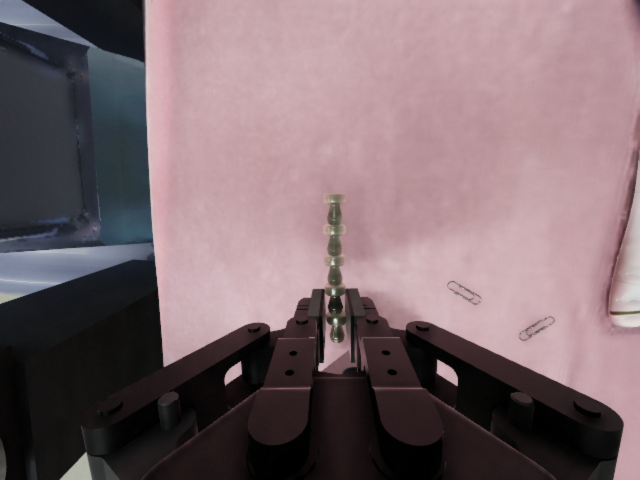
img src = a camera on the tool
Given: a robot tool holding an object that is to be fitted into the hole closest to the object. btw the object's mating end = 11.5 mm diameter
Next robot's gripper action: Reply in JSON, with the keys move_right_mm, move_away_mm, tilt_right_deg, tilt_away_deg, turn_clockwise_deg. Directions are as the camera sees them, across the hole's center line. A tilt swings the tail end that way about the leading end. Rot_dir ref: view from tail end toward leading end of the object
{"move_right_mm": 9.1, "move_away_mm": 2.0, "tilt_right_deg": -1, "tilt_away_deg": 0, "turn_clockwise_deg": 0}
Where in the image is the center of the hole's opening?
x=354, y=374
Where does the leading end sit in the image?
x=337, y=340
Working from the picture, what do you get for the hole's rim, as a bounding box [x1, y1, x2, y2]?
[342, 367, 366, 381]
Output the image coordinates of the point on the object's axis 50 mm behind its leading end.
x=335, y=252
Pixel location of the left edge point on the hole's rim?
x=342, y=374
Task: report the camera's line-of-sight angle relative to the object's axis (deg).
61°
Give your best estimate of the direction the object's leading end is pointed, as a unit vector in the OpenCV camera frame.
[0.03, 0.99, 0.16]
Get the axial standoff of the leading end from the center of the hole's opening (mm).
21.7 mm
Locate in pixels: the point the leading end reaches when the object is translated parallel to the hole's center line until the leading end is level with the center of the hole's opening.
x=338, y=376
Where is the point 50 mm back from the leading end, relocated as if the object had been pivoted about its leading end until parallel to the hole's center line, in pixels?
x=334, y=252
